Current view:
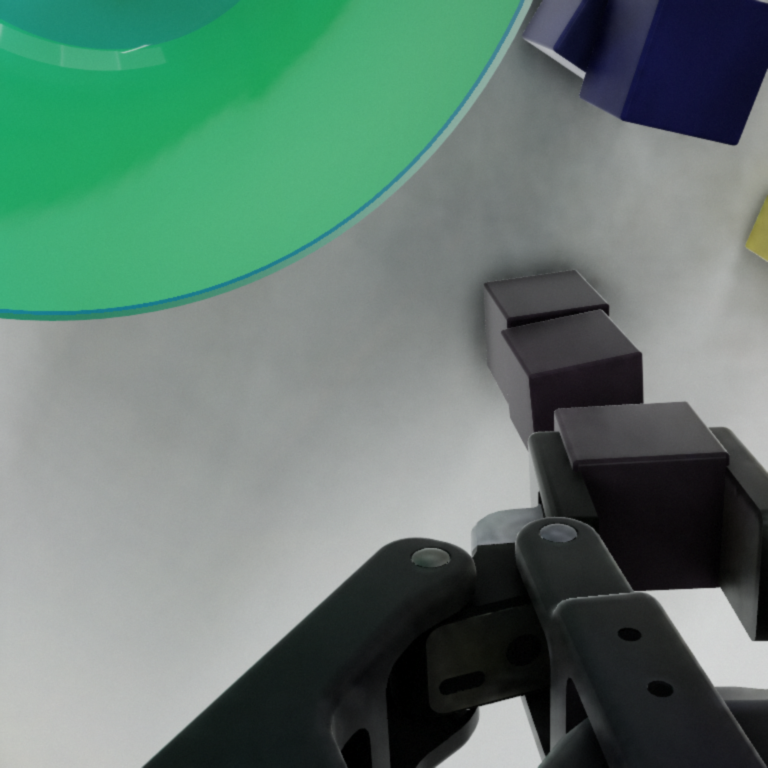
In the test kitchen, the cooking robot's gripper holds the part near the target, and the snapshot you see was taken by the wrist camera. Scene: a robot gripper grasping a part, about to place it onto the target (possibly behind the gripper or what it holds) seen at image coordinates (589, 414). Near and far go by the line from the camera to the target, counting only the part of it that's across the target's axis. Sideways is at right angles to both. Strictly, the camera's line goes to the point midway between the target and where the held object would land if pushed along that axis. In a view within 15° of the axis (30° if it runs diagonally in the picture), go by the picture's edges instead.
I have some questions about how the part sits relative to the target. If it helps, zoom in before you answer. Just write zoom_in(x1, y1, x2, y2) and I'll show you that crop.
zoom_in(400, 270, 750, 620)
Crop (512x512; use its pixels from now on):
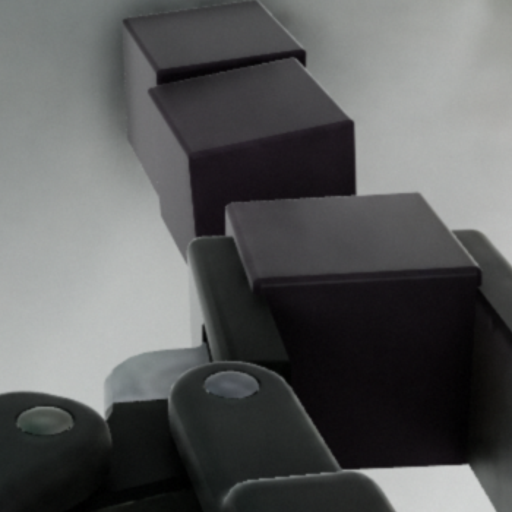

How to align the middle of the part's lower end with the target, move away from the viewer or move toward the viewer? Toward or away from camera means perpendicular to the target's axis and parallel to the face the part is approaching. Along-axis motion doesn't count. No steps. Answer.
away

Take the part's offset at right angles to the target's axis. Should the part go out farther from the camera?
Yes

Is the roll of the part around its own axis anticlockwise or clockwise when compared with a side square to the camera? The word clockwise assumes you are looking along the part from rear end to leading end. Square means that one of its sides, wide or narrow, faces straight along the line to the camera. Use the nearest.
clockwise

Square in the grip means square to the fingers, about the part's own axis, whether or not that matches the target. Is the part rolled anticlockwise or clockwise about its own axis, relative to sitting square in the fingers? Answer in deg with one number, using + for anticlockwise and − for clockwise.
1

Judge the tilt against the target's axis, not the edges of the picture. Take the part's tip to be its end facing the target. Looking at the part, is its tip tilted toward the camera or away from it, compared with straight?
away

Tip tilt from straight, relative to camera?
13° away from the camera.

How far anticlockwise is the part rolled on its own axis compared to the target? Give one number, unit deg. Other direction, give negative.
-5
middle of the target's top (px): (277, 211)
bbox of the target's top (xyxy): [188, 119, 360, 298]
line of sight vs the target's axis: 36°
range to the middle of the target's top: 20.2 cm
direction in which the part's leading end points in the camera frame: [0.05, -0.33, 0.94]
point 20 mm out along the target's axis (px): (326, 281)
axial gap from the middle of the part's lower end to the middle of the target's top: 25 mm
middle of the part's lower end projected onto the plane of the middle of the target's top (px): (260, 195)
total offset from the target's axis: 4 mm
